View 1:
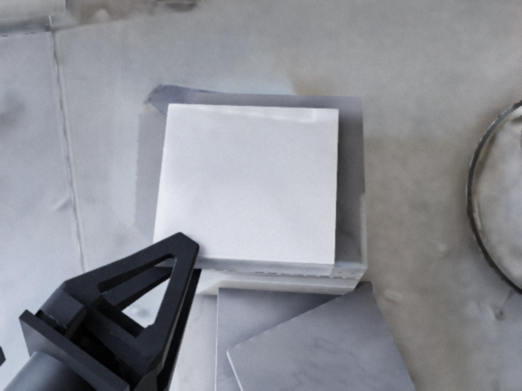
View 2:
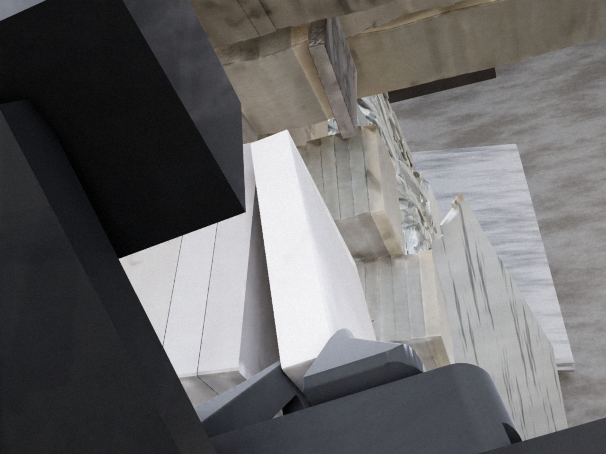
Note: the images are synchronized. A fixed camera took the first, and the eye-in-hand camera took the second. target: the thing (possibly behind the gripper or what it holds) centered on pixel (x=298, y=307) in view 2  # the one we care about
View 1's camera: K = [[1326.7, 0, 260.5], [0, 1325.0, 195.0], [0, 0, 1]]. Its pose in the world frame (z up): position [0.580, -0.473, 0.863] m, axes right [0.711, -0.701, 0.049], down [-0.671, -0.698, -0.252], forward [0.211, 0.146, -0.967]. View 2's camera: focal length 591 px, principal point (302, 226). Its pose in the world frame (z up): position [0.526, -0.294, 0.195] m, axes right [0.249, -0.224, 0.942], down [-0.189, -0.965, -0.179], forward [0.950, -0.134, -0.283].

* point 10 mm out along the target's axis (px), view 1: (280, 174)
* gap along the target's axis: 1.29 cm
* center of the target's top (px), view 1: (279, 178)
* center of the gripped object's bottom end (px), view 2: (311, 306)
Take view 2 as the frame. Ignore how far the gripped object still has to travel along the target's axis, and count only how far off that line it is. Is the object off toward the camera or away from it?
toward
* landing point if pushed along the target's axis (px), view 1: (245, 197)
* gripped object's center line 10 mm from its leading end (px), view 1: (247, 183)
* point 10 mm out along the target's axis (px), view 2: (320, 303)
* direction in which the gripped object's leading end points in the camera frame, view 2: [-0.93, 0.33, 0.16]
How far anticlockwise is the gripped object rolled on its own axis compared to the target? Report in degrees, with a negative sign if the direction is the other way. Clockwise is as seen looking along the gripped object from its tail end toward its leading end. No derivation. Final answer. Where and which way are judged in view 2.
-1
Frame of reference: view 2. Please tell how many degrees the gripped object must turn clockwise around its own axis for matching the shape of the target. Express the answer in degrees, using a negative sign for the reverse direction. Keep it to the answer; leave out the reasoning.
-1
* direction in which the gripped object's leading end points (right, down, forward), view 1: [-0.06, 0.44, 0.90]
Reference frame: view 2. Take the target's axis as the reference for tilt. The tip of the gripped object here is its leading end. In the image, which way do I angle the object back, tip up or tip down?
Tip up
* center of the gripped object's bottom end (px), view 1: (246, 191)
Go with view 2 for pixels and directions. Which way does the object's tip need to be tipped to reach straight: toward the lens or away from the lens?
Away from the lens, by 6°.
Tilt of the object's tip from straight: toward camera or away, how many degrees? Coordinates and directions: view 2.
Toward, 6°
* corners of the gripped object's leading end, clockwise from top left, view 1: (164, 112), (335, 122), (334, 275), (152, 266)
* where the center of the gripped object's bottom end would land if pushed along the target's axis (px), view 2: (280, 311)
